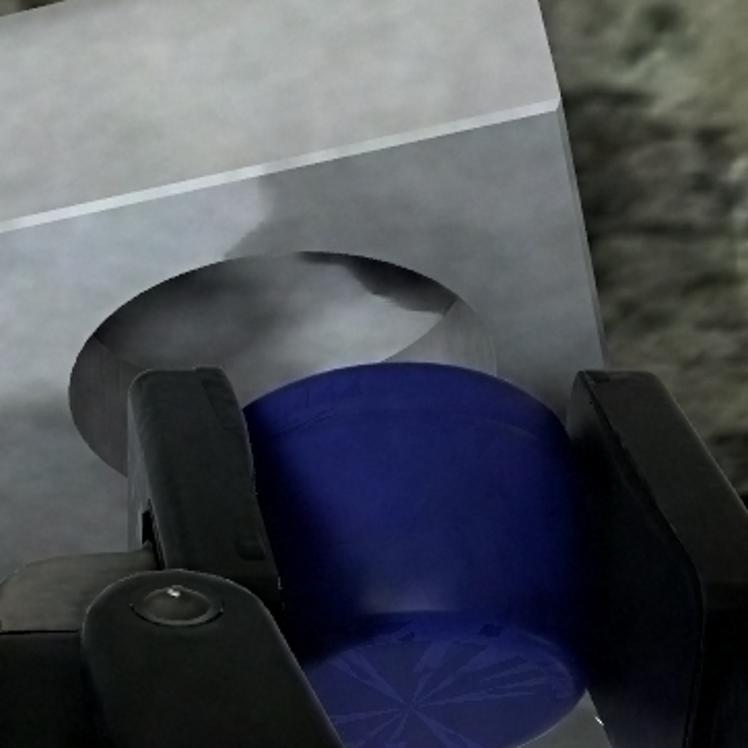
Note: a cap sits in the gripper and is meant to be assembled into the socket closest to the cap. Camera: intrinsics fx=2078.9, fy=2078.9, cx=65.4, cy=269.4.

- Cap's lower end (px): (381,457)
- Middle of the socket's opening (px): (281,390)
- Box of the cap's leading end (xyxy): [197, 351, 568, 549]
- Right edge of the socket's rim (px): (497,365)
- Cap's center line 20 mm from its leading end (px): (406,679)
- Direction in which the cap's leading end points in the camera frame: [0.00, -0.80, 0.61]
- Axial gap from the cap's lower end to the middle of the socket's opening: 8.4 mm
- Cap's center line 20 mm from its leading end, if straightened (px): (411,674)
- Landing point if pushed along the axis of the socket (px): (369,375)
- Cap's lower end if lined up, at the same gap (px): (290,471)

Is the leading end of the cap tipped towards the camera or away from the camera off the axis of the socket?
Towards

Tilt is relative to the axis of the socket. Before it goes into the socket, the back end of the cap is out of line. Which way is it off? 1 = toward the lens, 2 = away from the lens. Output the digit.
2

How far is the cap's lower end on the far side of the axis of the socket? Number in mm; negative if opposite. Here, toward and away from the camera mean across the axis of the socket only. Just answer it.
-0.6

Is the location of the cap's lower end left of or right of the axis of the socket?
Right

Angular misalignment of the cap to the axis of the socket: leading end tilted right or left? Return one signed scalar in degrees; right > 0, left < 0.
1
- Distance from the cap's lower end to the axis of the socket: 7.6 mm
